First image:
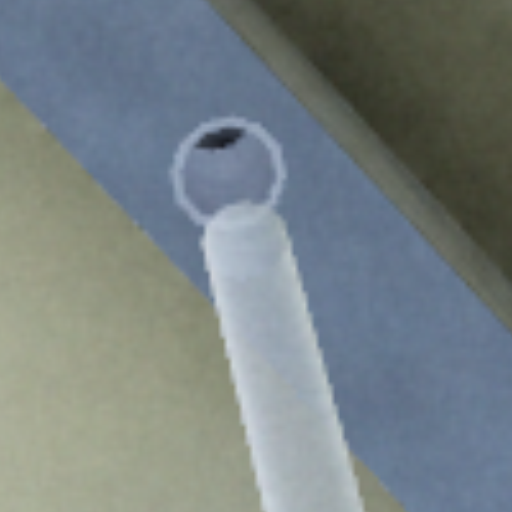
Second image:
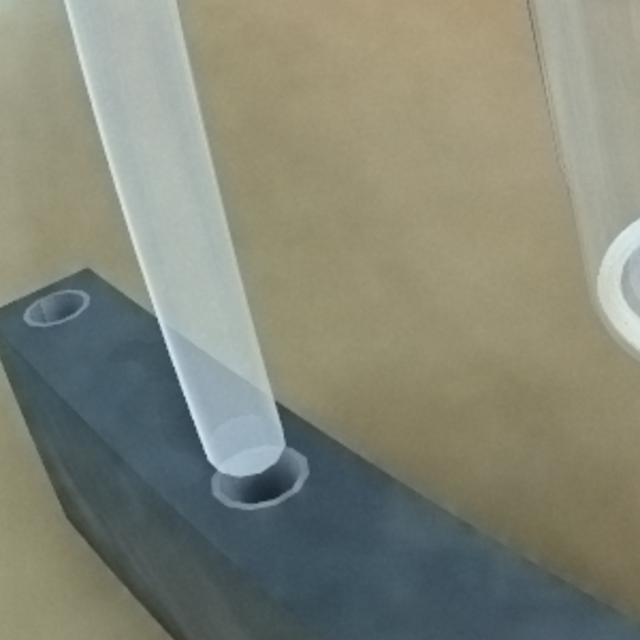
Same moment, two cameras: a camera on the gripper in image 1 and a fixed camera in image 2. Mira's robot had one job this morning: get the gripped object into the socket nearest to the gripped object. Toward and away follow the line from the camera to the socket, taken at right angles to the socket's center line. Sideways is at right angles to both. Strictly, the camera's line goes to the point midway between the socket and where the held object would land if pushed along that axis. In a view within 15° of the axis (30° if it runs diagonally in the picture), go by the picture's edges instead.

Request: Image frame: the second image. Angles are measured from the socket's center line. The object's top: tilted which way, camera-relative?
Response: Toward the camera.
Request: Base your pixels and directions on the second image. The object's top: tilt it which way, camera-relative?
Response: Away from the camera.
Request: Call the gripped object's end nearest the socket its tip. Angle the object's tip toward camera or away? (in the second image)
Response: toward
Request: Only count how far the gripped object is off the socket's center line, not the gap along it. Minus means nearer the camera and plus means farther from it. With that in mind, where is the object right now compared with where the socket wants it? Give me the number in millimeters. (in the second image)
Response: -4 mm
